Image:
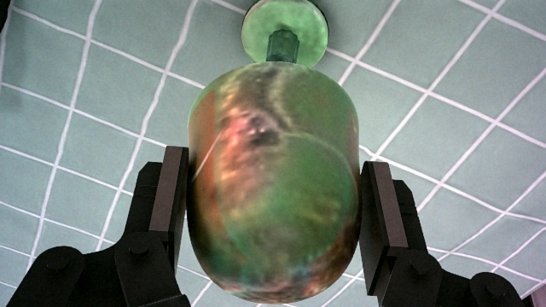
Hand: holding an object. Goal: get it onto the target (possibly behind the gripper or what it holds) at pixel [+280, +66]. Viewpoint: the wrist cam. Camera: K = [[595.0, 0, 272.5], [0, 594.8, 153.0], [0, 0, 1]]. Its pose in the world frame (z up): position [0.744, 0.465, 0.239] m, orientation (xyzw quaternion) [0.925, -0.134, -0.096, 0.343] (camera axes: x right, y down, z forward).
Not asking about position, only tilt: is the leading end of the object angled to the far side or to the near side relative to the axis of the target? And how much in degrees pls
near side, 1 degree
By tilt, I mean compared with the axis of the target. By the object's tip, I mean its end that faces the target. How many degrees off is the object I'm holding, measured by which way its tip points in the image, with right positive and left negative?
-5°
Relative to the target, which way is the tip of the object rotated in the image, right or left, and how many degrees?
Left, 5 degrees
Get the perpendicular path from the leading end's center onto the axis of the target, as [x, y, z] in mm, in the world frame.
[-1.9, -3.0, 0.0]
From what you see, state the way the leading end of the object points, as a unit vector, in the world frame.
[-0.08, 0.06, -1.00]
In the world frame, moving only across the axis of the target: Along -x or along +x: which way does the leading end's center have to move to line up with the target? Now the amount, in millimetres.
-x, 1.9 mm
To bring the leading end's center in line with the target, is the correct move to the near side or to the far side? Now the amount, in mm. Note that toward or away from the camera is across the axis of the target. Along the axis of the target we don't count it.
far side, 3.5 mm
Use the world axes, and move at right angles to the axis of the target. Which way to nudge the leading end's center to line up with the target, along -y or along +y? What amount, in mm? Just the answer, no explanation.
-y, 3.0 mm
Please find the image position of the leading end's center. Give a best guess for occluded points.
x=273, y=130
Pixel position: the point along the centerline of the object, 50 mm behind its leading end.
x=274, y=242
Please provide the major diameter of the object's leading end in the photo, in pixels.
171 px
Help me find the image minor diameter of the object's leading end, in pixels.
129 px
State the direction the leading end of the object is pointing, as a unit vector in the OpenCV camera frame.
[0.00, -0.68, 0.73]
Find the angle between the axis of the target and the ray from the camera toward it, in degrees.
33 degrees
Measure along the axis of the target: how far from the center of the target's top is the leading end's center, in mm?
46.6 mm
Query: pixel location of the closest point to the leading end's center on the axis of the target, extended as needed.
x=270, y=137
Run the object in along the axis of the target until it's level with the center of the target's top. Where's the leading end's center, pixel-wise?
x=282, y=59
